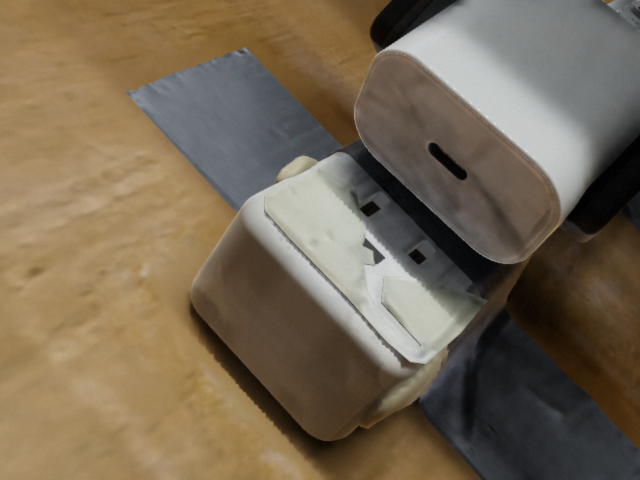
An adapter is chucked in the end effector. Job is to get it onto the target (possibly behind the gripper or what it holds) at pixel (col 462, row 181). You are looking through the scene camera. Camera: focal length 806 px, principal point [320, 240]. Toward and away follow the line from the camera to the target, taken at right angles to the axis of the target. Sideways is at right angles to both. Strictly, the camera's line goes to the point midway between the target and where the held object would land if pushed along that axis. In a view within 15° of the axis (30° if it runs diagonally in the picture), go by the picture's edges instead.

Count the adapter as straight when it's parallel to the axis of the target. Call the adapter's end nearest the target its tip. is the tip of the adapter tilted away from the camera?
yes
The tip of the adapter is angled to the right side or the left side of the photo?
It is angled to the right side.
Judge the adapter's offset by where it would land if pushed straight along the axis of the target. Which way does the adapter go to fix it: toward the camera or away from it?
Away from the camera, 4 mm.
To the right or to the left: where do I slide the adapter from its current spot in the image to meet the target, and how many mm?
To the right, 1 mm
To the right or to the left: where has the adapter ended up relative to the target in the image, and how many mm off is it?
To the left, 1 mm
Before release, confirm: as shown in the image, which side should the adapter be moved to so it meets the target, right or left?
Right
